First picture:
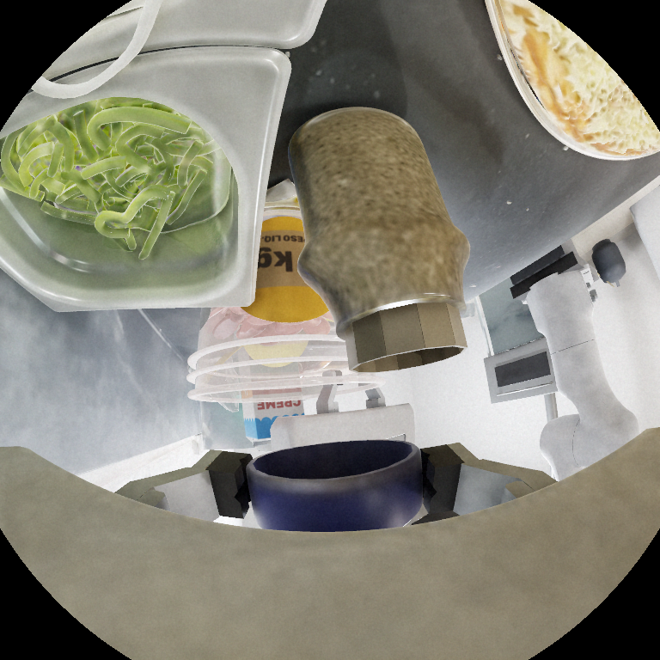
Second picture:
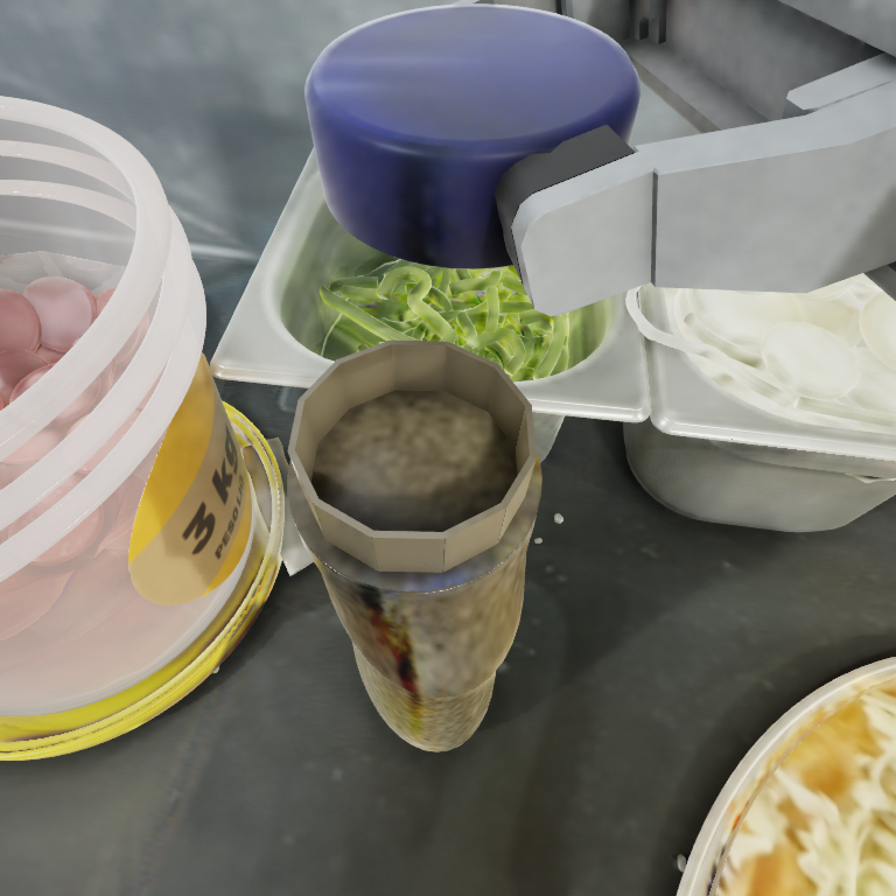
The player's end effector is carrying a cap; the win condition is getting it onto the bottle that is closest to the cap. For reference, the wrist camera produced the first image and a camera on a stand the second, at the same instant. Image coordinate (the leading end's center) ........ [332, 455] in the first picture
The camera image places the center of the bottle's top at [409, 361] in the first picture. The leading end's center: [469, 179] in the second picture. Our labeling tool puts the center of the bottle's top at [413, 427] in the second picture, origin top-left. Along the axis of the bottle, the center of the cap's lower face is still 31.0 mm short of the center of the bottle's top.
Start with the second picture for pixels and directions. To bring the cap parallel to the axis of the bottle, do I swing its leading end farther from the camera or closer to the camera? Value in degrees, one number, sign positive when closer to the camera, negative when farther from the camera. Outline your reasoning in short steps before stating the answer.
Leading end at [469, 179]
20 mm back along its center line: [471, 63]
If it were straight, that would be at [476, 63]
The difference has a component of 0.1 px closer to the camera
At about 2.62 px/mm, that's 0.1 / 2.62 = 0.0 mm
Its rear end leans asin(0.0 / 20) = 0° that way
Final answer: 0
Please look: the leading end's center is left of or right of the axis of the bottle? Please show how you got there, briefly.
Leading end at [469, 179], bottle at [413, 427]
Gap along the axis ≈ 31.0 mm
Pushed straight on, it lands at [461, 301]
Its miss has a component of 44.6 px right
Scale that way ≈ 4.46 px/mm
Offset = 44.6 / 4.46 = 10.0 mm
Final answer: right
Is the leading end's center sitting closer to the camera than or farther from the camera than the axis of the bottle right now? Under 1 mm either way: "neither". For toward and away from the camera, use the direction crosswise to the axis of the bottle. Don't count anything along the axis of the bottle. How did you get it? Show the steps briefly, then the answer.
The second picture: leading end at [469, 179], bottle at [413, 427]
The first picture: leading end at [332, 455], bottle at [409, 361]
Let g be the gap along the axis, d the offset away from the second picture's camera, and s the offset to the right in the second picture
s ≈ 10.0 mm
In the second picture it looks 48.6 mm out along the axis: 0.59 g + 0.8 d - 0.06 s = 48.6
In the first picture it looks 27.0 mm out along the axis: 0.99 g - 0.07 d - 0.12 s = 27.0
Solving: g = 31.2 mm, d = 38.5 mm
Final answer: farther
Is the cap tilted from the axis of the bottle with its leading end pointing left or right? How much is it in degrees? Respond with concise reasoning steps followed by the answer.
Leading end at [469, 179]
20 mm back along its center line: [471, 63]
If it were straight, that would be at [476, 63]
The difference has a component of 5.4 px left
At about 5.97 px/mm, that's 5.4 / 5.97 = 0.9 mm
Its rear end leans asin(0.9 / 20) = 3° that way, so its leading end points right
Final answer: 3° right
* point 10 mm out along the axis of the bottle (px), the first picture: [412, 385]
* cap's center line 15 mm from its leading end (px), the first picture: [337, 496]
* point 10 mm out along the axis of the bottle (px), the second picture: [412, 396]
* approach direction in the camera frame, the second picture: [-0.03, 0.56, 0.83]
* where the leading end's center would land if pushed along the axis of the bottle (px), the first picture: [322, 365]
